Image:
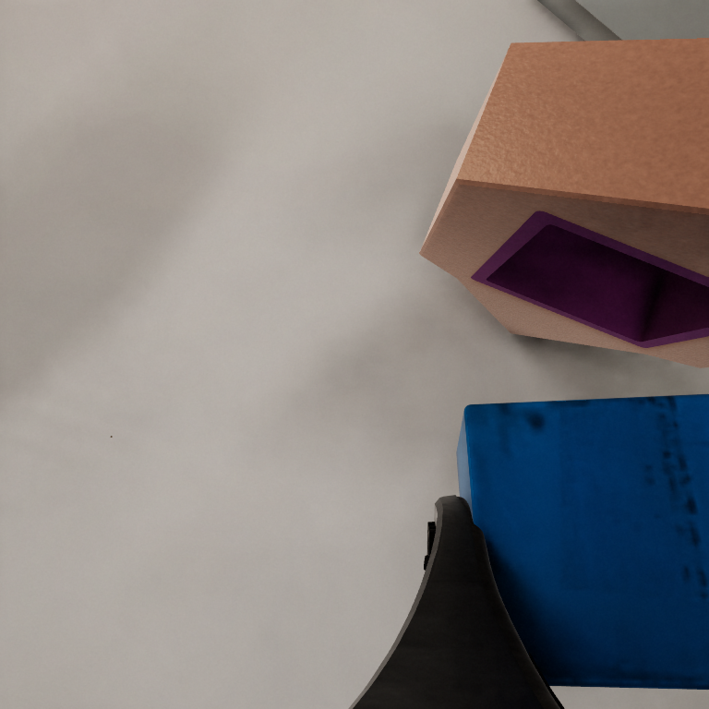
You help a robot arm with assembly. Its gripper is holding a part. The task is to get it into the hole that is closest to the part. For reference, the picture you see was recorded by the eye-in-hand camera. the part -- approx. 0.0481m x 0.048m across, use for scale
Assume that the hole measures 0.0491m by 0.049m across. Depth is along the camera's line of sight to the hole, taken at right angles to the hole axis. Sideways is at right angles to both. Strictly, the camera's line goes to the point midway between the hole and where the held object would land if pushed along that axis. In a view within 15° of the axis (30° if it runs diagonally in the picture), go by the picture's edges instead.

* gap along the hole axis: 35 mm
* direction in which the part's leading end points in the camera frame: [-0.01, -0.93, 0.36]
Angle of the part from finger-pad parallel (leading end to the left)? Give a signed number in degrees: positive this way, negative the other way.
0
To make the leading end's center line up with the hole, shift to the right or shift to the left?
left
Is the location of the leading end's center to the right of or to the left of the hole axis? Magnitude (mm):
2 mm right
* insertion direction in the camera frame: [0.38, -0.92, 0.10]
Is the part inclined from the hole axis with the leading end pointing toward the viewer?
no
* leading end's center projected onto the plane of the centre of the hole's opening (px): [613, 288]
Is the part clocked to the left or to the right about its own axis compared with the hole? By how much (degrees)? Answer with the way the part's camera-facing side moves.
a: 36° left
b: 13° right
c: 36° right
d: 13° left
d
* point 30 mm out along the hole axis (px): [561, 405]
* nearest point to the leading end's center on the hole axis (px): [554, 425]
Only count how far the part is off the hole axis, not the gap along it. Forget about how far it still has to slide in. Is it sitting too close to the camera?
Yes
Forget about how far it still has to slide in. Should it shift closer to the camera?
No
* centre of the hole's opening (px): [602, 293]
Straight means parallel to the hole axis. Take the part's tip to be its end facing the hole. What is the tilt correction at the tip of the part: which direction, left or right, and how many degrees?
Right, 26°
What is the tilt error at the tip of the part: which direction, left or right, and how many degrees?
Left, 26°
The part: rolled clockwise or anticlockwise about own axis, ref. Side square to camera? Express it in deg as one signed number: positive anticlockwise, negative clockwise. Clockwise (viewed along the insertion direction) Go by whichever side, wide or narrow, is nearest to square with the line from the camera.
-14
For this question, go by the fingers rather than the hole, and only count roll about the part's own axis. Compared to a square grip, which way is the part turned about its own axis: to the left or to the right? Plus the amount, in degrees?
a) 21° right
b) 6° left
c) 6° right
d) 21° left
b
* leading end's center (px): [563, 426]
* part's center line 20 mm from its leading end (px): [577, 515]
